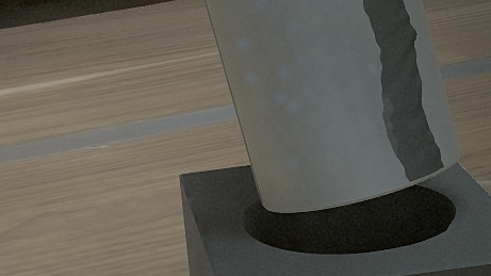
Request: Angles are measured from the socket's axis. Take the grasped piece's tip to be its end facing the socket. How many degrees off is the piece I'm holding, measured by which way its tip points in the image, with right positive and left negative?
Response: 11°
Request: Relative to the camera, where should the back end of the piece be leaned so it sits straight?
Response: Toward the camera
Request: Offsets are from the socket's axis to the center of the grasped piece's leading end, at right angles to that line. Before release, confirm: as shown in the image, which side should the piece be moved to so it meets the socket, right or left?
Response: Left
